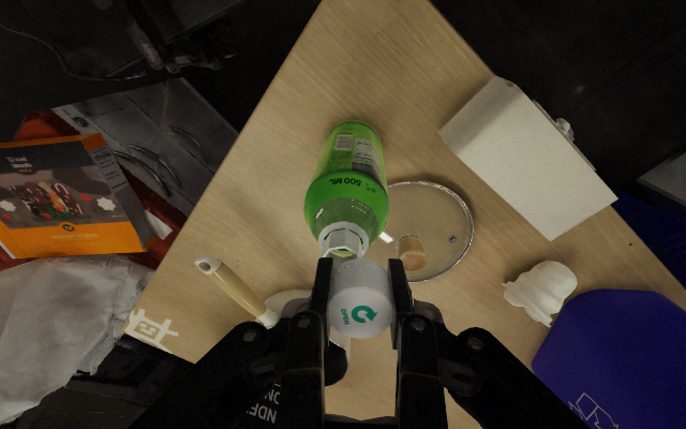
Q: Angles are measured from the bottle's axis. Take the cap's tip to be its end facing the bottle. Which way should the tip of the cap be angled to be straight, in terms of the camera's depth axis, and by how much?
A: Toward the camera, 6°

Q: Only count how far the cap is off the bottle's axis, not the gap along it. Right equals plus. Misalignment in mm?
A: 11 mm

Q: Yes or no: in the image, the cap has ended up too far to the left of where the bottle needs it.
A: No

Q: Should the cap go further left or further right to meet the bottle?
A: left

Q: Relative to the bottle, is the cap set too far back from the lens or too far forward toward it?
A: Too far forward toward the lens, 11 mm.

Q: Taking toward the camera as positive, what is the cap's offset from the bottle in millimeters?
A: 11 mm
